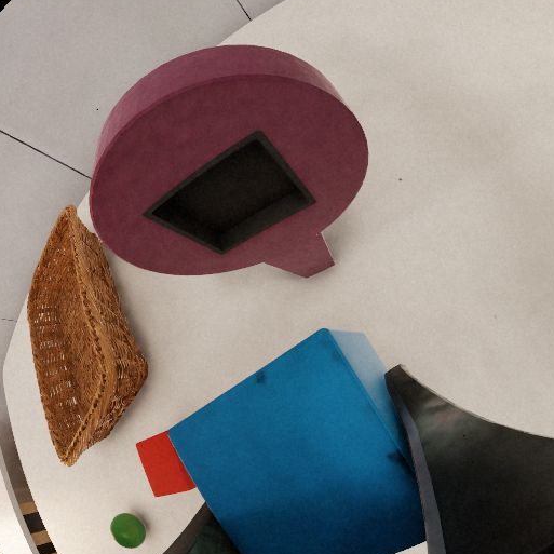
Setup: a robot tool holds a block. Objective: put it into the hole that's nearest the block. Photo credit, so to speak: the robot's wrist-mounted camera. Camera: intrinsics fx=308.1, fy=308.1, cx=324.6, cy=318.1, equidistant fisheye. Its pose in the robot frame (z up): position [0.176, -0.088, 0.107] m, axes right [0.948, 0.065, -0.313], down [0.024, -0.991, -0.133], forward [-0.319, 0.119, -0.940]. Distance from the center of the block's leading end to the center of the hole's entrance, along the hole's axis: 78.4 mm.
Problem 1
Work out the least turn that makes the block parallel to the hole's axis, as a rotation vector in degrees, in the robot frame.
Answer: [-5, -2, -11]
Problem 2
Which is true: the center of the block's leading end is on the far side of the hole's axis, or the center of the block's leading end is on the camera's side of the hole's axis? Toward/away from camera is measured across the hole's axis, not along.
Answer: Camera's side
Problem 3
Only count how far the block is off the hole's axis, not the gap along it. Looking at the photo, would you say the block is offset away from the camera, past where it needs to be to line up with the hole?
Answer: No
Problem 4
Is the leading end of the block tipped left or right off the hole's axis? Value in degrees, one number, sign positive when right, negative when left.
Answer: -11.8
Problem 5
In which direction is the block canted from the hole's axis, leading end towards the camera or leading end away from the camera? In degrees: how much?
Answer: Towards, 0.1°
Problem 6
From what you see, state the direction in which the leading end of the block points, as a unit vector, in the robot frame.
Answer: [-0.57, 0.82, 0.09]
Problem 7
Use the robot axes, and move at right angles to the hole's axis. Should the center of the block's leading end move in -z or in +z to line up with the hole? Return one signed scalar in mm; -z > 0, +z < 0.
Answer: 20.0
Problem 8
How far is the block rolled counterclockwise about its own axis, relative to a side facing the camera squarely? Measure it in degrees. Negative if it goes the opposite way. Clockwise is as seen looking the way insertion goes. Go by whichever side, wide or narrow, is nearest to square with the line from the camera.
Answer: 24.8
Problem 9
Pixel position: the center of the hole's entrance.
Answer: (235, 204)
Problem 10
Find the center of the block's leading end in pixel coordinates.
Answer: (275, 375)
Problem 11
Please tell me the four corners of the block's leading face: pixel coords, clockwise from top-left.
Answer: (163, 431), (323, 324), (362, 330), (253, 399)
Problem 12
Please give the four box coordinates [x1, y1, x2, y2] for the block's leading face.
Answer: [163, 324, 362, 431]
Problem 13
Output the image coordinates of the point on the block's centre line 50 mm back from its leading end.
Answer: (365, 517)
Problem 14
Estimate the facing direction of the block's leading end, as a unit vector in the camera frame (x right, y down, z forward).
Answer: [-0.52, -0.83, 0.19]
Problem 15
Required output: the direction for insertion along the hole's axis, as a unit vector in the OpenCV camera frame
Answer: [-0.33, -0.91, 0.24]
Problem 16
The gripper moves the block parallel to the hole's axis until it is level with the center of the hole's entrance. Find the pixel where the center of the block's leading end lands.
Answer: (220, 175)
